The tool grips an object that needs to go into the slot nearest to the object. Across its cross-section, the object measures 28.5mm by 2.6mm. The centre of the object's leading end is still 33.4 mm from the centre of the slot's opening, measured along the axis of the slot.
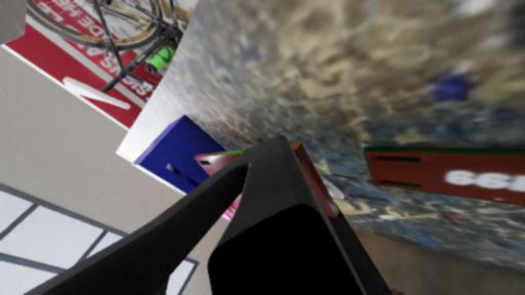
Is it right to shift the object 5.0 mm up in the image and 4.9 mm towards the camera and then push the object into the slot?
Not yet. That move goes the wrong way. Roll the object 13 deg counterclockwise, as seen from its rear end. Shift the object 5.0 mm down in the image and 4.9 mm towards the camera. Then slide it straight in.
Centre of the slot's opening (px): x=183, y=176
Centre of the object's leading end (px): x=209, y=172
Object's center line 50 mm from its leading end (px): x=257, y=177
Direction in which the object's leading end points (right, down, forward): [-0.63, 0.07, 0.77]
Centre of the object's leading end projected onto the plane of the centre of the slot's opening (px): x=191, y=170
